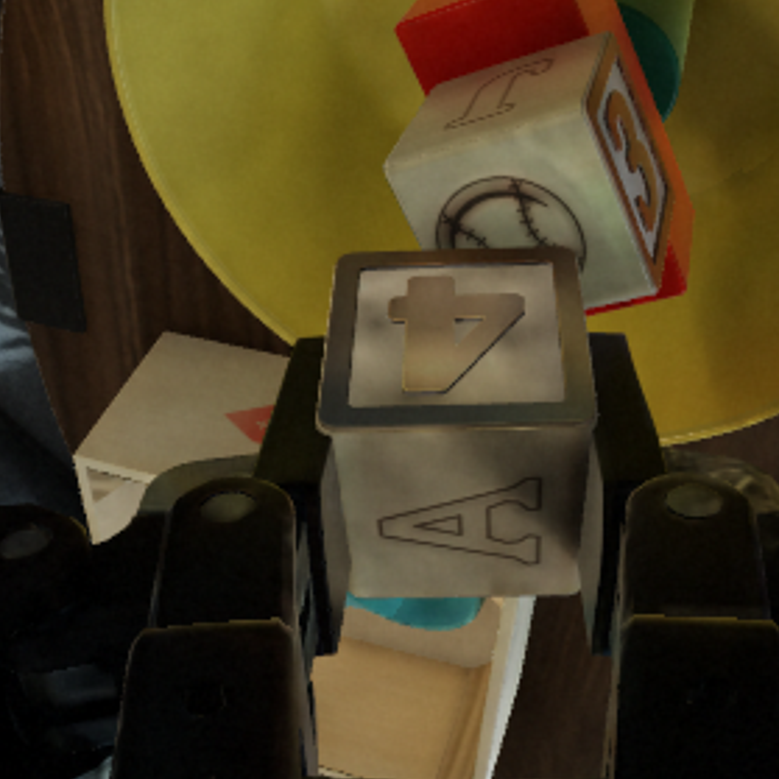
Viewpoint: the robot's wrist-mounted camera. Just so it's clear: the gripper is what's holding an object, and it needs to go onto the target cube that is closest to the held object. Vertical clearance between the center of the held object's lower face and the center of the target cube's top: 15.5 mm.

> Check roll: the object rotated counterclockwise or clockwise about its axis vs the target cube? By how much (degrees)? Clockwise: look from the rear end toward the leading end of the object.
22° clockwise
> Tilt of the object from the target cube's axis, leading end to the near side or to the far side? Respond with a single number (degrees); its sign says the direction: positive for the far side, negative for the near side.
0
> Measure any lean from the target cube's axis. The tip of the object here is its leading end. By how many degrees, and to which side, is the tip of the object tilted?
15° to the left
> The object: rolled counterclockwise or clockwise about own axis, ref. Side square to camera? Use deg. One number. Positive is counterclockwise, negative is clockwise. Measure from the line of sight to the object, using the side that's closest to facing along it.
2
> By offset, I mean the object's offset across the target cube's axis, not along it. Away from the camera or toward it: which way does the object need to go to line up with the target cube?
toward
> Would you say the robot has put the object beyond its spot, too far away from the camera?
Yes
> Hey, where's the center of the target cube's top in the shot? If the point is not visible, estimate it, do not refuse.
(520, 231)
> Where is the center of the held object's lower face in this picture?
(460, 340)
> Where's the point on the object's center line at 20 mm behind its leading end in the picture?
(461, 451)
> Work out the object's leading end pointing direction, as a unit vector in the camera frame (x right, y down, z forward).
[0.06, -0.69, 0.72]
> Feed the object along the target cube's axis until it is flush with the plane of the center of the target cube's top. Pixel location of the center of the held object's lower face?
(487, 277)
